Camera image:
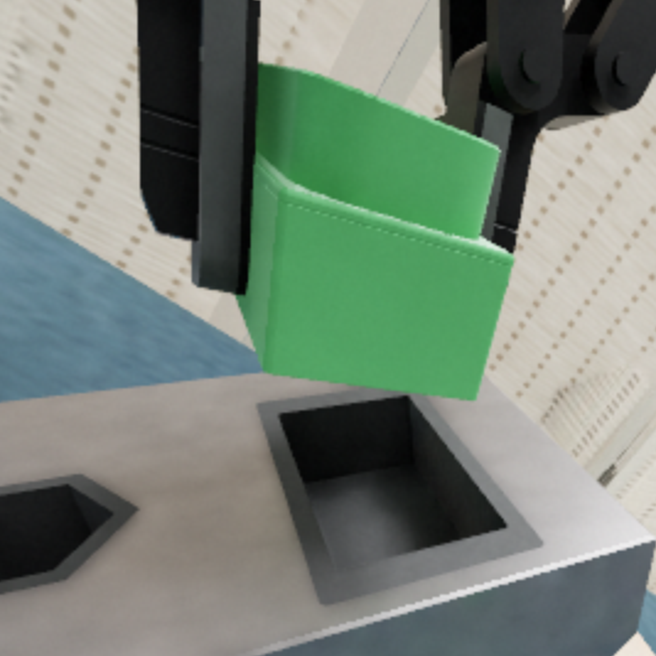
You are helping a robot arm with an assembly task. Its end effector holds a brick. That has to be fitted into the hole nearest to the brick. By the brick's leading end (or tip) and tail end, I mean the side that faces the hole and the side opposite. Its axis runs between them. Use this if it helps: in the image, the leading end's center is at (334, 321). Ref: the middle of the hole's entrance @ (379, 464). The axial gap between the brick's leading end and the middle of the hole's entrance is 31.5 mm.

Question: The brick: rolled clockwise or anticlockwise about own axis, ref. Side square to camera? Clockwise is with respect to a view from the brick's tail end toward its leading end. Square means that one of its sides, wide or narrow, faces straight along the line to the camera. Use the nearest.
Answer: anticlockwise
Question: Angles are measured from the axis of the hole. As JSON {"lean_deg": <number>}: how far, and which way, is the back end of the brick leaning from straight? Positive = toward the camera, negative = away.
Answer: {"lean_deg": -3}
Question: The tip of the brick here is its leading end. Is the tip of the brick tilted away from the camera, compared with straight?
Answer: No
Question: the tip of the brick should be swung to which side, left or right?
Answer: right
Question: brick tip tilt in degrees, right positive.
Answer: -16
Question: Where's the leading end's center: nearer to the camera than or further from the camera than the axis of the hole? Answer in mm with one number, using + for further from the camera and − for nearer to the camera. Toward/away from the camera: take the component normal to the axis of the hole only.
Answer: -1.0
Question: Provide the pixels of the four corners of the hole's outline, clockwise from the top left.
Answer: (277, 413), (408, 395), (509, 527), (335, 571)
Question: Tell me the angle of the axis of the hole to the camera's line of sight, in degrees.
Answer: 60
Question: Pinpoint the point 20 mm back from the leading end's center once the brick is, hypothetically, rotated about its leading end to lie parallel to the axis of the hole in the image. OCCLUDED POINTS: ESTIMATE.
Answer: (315, 198)
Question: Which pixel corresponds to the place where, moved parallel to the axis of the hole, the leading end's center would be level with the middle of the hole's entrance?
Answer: (355, 468)
